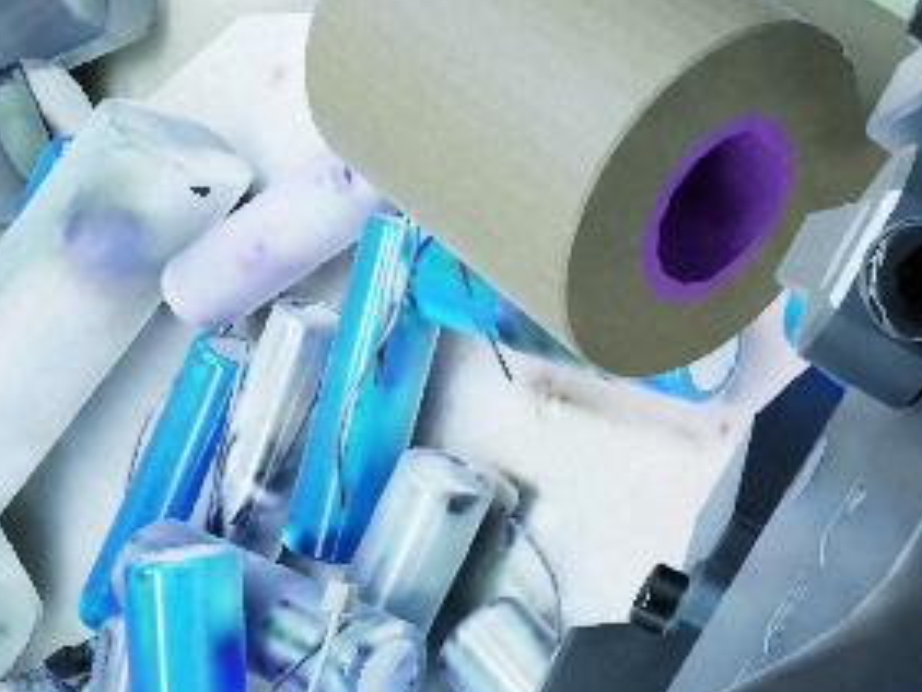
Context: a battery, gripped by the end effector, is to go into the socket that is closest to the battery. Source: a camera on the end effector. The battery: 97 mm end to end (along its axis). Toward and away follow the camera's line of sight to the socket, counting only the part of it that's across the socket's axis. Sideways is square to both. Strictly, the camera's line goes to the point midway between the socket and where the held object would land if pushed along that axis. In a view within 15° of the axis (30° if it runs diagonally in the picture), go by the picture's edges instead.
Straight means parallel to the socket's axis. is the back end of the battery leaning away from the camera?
yes
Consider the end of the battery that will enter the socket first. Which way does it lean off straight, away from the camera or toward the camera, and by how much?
Toward the camera, 4°
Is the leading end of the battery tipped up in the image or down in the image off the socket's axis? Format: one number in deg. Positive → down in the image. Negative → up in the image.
-2
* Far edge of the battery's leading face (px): [856, 297]
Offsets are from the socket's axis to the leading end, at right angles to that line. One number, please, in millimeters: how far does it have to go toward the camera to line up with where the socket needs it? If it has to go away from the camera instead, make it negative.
+2.7 mm
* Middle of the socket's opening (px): [723, 207]
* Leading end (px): [831, 280]
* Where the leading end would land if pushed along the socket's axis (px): [735, 213]
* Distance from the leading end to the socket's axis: 2.8 mm
